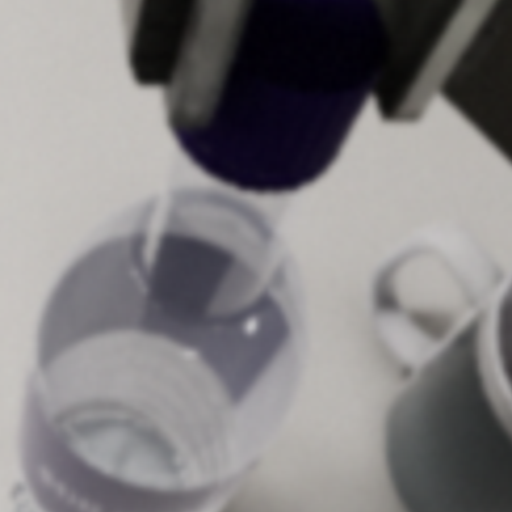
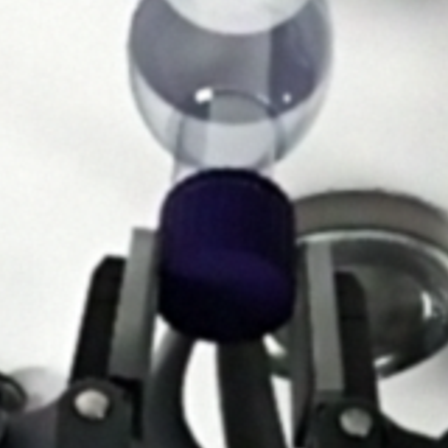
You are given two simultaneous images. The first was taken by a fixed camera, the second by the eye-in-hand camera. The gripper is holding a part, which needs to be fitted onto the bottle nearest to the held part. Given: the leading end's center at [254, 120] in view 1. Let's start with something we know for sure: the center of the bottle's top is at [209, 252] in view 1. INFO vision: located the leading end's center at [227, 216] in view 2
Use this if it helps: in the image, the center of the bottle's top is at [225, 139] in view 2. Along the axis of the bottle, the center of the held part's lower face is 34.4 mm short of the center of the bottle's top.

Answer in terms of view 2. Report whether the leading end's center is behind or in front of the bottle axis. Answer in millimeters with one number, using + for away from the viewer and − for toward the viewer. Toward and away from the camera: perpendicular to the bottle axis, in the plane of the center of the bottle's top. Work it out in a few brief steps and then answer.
View 2: leading end at [227, 216], bottle at [225, 139]
View 1: leading end at [254, 120], bottle at [209, 252]
Let g be the gap along the axis, d the offset away from view 2's camera, and s the offset to the right in view 2
s ≈ 1.4 mm
In view 2 it looks 17.2 mm out along the axis: 0.63 g + 0.78 d = 17.2
In view 1 it looks 22.8 mm out along the axis: 0.53 g - 0.72 d + 0.45 s = 22.8
Solving: g = 34.2 mm, d = -5.6 mm
Answer: -5.6
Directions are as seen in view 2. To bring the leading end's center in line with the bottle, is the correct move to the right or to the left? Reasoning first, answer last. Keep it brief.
Leading end at [227, 216], bottle at [225, 139]
Gap along the axis ≈ 34.4 mm
Pushed straight on, it lands at [232, 122]
Its miss has a component of 5.6 px to the right
Scale that way ≈ 3.92 px/mm
Offset = 5.6 / 3.92 = 1.4 mm
Answer: left
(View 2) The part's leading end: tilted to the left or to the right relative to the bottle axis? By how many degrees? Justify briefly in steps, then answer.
Leading end at [227, 216]
20 mm back along its center line: [224, 283]
If it were straight, that would be at [223, 284]
The difference has a component of 1.0 px to the right
At about 5.0 px/mm, that's 1.0 / 5.0 = 0.2 mm
Its back end leans asin(0.2 / 20) = 1° that way, so its leading end points to the left
Answer: 1° left
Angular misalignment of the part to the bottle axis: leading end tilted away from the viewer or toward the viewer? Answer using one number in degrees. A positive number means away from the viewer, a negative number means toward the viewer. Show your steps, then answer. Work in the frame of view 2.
Leading end at [227, 216]
20 mm back along its center line: [224, 283]
If it were straight, that would be at [223, 284]
The difference has a component of 0.9 px toward the viewer
At about 3.2 px/mm, that's 0.9 / 3.2 = 0.3 mm
Its back end leans asin(0.3 / 20) = 1° that way, so its leading end points away from the viewer
Answer: 1
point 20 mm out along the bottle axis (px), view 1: [233, 196]
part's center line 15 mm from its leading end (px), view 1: [278, 61]
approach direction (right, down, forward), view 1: [-0.22, 0.56, 0.80]
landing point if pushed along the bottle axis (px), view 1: [211, 226]
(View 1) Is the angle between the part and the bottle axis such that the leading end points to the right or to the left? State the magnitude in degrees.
0°
